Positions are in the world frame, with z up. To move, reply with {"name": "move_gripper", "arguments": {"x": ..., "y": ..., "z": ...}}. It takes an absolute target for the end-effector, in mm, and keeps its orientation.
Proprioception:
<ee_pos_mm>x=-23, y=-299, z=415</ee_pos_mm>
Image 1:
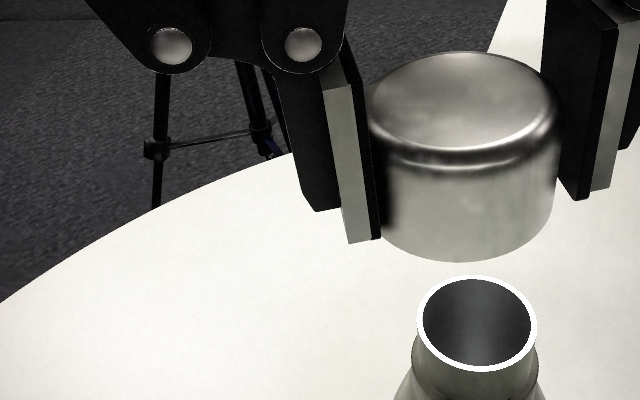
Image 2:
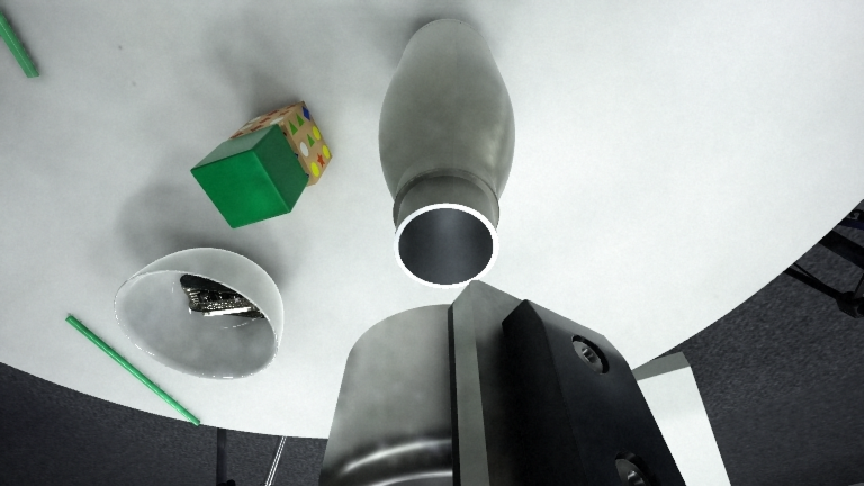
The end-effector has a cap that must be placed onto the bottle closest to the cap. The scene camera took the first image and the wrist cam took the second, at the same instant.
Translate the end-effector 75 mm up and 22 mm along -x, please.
{"name": "move_gripper", "arguments": {"x": -45, "y": -299, "z": 490}}
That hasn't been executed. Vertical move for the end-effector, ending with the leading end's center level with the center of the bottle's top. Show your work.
Now at x=-23, y=-299, z=415
Move by x=0, y=0, z=-51
x: -23 + 0 = -23
y: -299 + 0 = -299
z: 415 - 51 = 364
Final answer: {"name": "move_gripper", "arguments": {"x": -23, "y": -299, "z": 364}}
